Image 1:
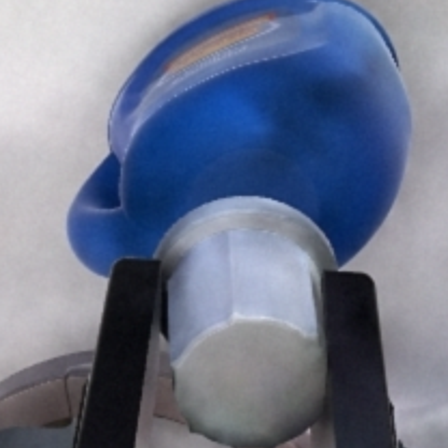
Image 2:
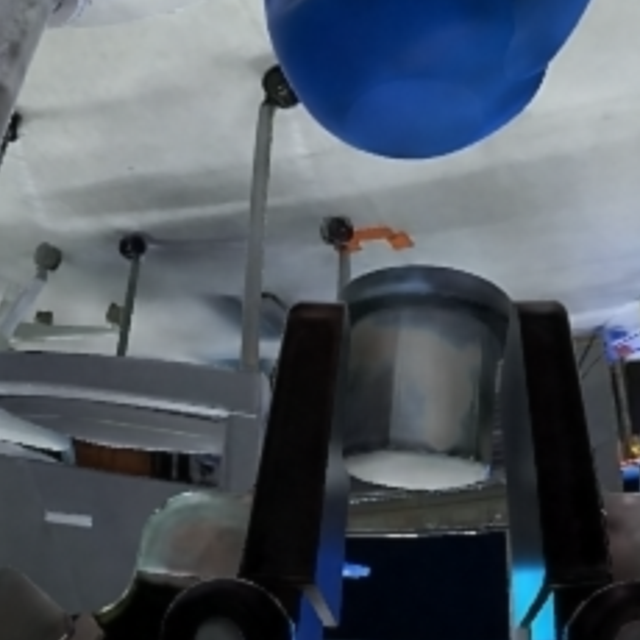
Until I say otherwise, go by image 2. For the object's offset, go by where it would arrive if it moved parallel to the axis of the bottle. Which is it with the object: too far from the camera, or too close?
Too far from the camera, 2 mm.
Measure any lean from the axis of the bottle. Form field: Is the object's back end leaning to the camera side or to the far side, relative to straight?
The back end leans 10° to the camera side.
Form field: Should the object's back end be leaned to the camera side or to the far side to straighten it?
The back end should be leaned 10° to the far side.
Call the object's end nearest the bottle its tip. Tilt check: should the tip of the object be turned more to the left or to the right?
left
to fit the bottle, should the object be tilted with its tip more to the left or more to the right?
left
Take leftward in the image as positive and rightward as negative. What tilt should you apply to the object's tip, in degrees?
5°
